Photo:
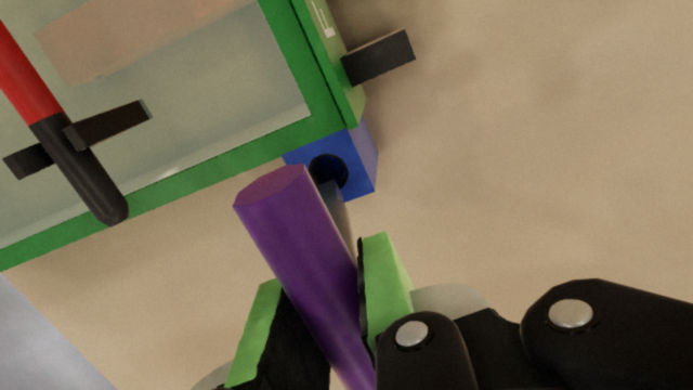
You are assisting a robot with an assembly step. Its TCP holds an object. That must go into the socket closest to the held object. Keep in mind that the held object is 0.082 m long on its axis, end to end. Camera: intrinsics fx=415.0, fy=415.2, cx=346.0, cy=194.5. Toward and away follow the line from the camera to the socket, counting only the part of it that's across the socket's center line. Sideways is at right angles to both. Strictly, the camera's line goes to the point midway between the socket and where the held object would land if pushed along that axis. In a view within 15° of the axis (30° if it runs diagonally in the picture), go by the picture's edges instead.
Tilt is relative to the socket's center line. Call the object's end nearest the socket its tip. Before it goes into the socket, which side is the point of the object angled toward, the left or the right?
It's angled toward the left.
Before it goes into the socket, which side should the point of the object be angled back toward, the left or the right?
It should be angled back toward the right.
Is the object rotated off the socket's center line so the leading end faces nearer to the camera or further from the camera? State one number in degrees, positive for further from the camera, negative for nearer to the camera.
5
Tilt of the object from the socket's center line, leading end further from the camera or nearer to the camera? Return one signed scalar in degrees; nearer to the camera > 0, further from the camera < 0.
-5
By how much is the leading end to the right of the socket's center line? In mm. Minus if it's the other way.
2.5
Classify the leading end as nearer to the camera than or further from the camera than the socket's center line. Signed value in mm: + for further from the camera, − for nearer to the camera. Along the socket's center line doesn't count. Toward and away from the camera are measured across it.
5.0
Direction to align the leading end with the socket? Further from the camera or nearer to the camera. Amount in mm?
nearer, 5.0 mm
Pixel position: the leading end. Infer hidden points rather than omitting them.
x=328, y=189
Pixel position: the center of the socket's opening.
x=328, y=173
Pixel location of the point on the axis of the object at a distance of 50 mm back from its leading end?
x=335, y=255
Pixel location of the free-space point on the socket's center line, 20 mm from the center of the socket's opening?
x=319, y=193
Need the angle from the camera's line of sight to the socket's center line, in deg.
23°
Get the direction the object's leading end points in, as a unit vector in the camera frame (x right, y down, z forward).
[-0.07, -0.38, 0.92]
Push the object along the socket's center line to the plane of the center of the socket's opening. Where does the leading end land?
x=329, y=186
